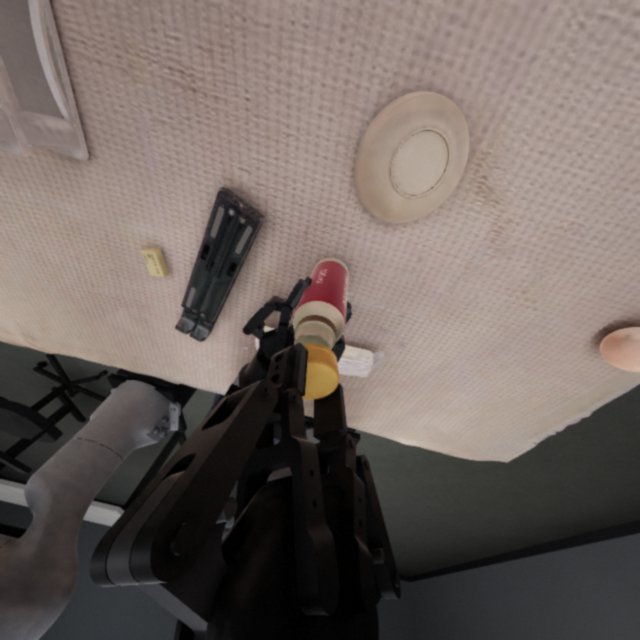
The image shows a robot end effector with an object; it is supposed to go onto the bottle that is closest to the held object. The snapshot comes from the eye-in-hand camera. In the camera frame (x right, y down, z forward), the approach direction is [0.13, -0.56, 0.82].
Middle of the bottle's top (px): (312, 348)
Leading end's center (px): (310, 363)
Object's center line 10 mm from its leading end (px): (311, 374)
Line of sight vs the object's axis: 45.7 degrees
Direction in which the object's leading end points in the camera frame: [-0.06, -0.56, 0.83]
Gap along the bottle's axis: 0.025 m
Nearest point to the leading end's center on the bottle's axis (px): (307, 370)
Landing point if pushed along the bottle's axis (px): (315, 342)
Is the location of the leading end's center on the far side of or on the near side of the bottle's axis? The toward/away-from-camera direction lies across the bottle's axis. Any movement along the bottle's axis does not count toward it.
Near side
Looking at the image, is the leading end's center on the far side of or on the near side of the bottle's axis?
Near side
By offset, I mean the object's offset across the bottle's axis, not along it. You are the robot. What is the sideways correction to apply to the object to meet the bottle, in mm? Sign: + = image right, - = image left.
-2 mm
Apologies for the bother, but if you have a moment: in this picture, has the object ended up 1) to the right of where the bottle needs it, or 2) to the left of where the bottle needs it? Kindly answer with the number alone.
1
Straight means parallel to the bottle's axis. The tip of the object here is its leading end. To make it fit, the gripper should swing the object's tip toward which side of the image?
Right
